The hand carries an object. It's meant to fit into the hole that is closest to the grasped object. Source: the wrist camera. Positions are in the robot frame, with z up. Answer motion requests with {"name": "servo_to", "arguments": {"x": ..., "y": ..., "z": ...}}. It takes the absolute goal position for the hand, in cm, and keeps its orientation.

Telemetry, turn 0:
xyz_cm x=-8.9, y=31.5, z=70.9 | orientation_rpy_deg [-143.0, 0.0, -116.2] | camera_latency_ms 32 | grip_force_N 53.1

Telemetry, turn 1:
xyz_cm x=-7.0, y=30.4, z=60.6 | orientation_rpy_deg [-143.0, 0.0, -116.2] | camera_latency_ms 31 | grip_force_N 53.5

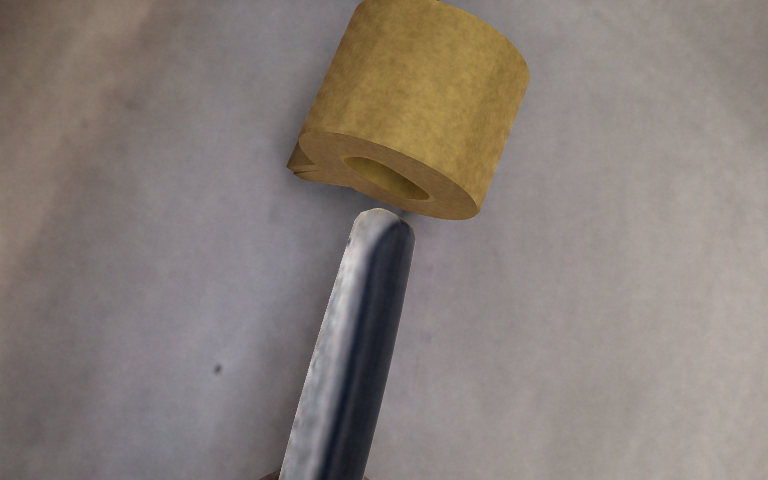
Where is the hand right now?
x=-7.0, y=30.4, z=60.6

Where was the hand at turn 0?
x=-8.9, y=31.5, z=70.9
